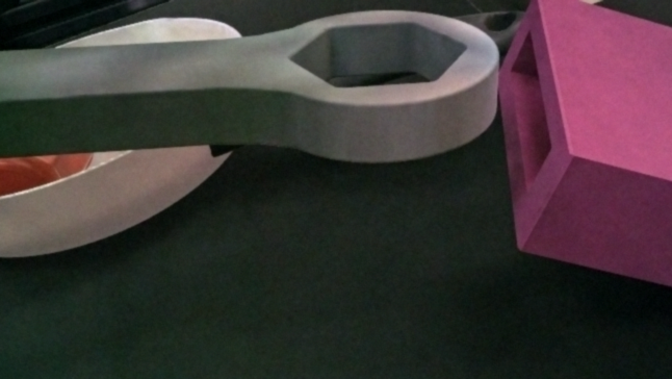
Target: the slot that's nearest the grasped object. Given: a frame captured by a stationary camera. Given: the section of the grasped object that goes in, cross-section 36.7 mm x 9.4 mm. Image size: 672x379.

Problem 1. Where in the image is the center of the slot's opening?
[528, 105]

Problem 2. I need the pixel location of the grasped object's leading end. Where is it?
[495, 72]

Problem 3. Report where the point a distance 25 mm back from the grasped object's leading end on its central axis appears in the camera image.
[338, 81]

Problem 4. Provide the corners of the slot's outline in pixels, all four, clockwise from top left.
[529, 28], [551, 147], [527, 193], [510, 71]

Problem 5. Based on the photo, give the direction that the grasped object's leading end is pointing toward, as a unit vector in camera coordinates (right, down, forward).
[1.00, -0.07, 0.06]

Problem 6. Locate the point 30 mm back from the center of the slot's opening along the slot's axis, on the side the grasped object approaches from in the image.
[367, 62]

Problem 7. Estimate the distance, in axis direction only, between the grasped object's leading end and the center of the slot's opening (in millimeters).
11.7

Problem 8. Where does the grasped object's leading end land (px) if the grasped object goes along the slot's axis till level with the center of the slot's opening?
[563, 91]

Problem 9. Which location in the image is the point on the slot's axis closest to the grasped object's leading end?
[467, 89]

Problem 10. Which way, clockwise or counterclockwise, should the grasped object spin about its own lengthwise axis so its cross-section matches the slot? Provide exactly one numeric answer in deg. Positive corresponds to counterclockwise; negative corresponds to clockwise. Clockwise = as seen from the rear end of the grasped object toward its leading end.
-10

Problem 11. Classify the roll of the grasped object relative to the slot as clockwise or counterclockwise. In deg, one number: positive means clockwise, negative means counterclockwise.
-10

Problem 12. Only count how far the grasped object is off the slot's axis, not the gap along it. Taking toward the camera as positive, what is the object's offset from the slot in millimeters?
16.3 mm

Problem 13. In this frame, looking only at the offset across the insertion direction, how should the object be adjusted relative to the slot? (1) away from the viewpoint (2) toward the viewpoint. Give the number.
1

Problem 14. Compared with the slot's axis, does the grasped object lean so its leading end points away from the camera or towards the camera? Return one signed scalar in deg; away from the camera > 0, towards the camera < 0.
-2

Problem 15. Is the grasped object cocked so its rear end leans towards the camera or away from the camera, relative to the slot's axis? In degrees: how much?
2° away

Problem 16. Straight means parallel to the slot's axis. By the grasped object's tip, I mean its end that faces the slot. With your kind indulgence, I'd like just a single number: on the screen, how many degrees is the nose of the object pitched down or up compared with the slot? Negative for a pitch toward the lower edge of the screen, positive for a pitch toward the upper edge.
+18°

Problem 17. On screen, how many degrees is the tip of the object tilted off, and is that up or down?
18°, up

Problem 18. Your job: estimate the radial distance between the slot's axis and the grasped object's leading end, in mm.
16.8
